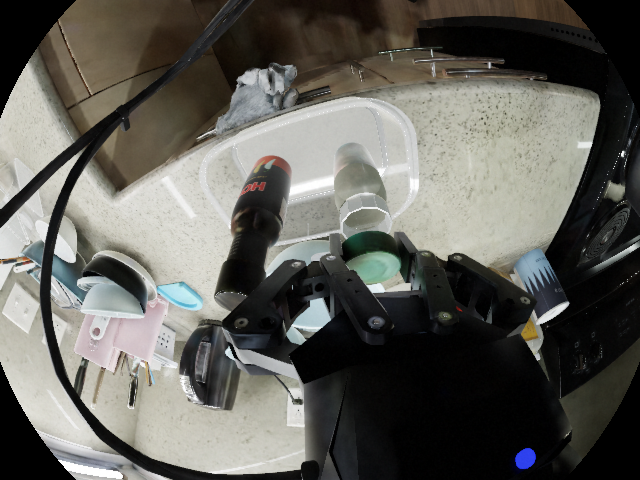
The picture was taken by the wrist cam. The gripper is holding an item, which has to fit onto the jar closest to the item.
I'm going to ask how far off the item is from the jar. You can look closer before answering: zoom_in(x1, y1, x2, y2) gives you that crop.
zoom_in(290, 170, 410, 290)
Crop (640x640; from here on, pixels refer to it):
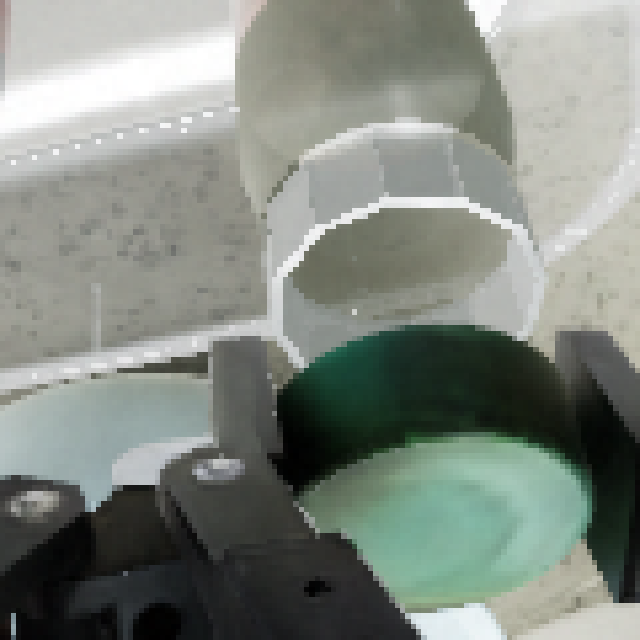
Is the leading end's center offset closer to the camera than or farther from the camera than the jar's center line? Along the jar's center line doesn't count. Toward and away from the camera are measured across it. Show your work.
Leading end at (414, 427), jar at (408, 303)
Gap along the axis ≈ 9.4 mm
Pushed straight on, it lands at (406, 375)
Its miss has a component of 69.8 px farther from the camera
Scale that way ≈ 5.15 px/mm
Offset = 69.8 / 5.15 = 13.6 mm
Final answer: farther
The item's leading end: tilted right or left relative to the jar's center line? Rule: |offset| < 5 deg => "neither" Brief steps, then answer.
Leading end at (414, 427)
10 mm back along its center line: (425, 487)
If it were straight, that would be at (424, 486)
The difference has a component of 0.1 px right
At about 7.8 px/mm, that's 0.1 / 7.8 = 0.0 mm
Its rear end leans asin(0.0 / 10) = 0° that way
Final answer: neither
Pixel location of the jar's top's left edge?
(269, 329)
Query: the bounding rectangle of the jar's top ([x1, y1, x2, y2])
[270, 196, 545, 397]
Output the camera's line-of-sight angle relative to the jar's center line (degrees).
45
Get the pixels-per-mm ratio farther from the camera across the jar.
5.5
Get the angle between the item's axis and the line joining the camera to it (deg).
52
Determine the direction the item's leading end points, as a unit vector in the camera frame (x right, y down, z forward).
[0.00, -0.75, 0.66]
